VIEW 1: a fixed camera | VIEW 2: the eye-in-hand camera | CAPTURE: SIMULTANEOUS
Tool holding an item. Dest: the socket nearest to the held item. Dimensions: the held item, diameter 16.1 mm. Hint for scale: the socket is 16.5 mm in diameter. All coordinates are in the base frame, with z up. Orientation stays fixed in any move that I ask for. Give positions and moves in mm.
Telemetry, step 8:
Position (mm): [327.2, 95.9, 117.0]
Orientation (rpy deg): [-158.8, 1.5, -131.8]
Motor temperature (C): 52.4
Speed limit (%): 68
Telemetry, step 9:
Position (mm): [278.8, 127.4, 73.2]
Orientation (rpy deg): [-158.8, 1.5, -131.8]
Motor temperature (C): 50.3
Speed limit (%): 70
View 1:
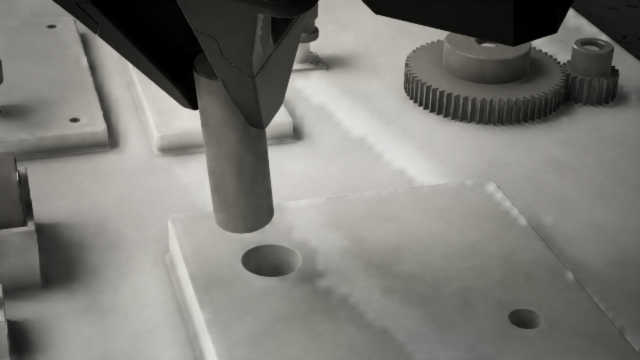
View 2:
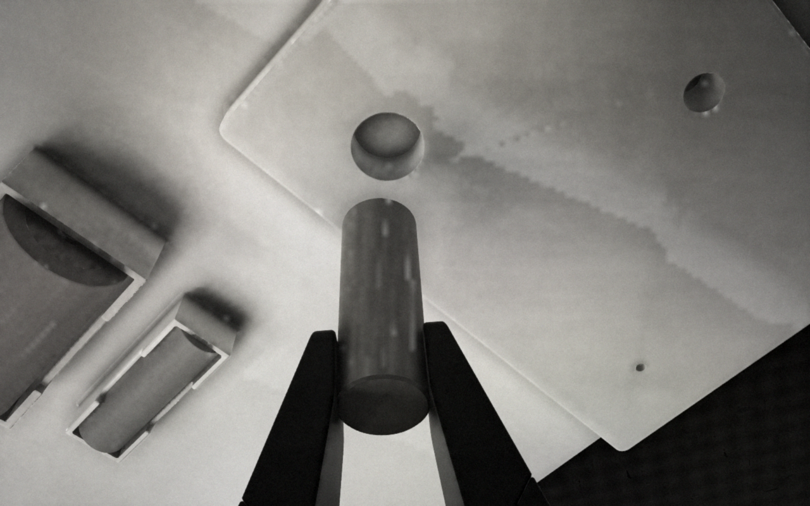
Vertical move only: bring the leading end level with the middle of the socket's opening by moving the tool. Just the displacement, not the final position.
[0.0, 0.0, -19.2]

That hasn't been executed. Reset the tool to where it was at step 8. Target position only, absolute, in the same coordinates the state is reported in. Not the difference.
[327.2, 95.9, 117.0]
